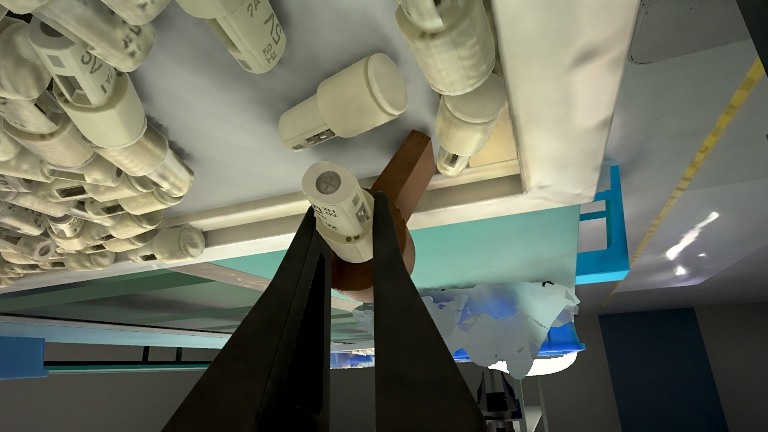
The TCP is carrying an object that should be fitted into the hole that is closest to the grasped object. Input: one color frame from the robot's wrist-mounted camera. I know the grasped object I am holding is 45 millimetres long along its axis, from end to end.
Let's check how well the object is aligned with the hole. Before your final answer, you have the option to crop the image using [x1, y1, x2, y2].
[290, 130, 440, 280]
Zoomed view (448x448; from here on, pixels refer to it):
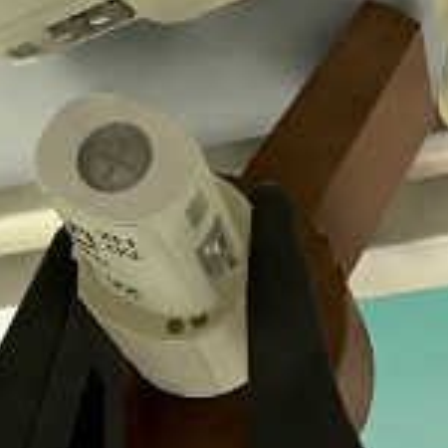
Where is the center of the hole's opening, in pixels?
(187, 319)
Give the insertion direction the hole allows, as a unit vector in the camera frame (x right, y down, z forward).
[0.18, 0.32, 0.93]
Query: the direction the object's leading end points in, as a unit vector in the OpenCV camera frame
[0.11, 0.36, 0.93]
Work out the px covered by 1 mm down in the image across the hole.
7.6
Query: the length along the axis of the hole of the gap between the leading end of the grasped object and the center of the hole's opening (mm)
10.7 mm
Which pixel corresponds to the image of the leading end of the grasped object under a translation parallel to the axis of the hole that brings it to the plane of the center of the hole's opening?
(222, 344)
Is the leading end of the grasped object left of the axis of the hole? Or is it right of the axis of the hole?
right
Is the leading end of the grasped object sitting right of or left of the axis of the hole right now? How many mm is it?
right, 4.6 mm
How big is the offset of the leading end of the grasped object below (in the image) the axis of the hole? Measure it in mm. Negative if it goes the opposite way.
+3.5
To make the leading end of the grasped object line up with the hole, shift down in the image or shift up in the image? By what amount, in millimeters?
up, 3.5 mm
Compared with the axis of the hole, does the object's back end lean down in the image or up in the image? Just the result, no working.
up
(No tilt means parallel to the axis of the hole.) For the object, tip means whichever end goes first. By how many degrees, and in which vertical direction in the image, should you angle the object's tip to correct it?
2° up
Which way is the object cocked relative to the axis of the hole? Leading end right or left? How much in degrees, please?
left, 4°
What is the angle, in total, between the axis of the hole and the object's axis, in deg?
4°
